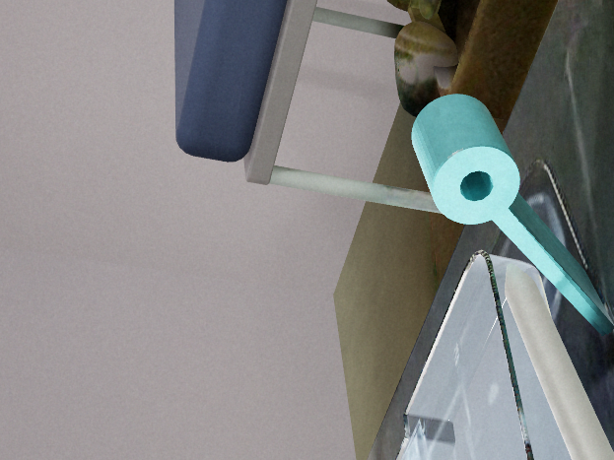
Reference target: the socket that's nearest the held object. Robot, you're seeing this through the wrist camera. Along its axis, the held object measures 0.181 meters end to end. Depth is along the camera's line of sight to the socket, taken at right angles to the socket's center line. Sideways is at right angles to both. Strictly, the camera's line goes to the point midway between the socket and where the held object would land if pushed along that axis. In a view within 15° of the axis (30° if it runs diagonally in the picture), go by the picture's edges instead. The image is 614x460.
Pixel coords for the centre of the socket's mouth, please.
x=476, y=186

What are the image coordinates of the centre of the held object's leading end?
x=511, y=267

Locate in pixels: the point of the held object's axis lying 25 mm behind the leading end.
x=542, y=343

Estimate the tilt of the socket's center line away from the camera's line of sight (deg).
32

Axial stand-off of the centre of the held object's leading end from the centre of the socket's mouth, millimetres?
29 mm

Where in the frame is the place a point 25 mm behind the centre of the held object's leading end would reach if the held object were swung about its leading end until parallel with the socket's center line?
x=549, y=353

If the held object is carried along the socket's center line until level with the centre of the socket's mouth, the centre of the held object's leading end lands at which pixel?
x=474, y=185

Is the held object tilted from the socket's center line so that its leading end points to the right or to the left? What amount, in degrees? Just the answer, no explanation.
1° right

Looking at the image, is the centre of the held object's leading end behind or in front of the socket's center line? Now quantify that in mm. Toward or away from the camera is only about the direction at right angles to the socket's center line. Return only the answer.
0 mm

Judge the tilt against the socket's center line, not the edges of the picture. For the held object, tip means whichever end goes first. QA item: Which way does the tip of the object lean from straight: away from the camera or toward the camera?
The tip leans 5° away from the camera.

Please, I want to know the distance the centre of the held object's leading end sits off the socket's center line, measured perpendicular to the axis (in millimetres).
0
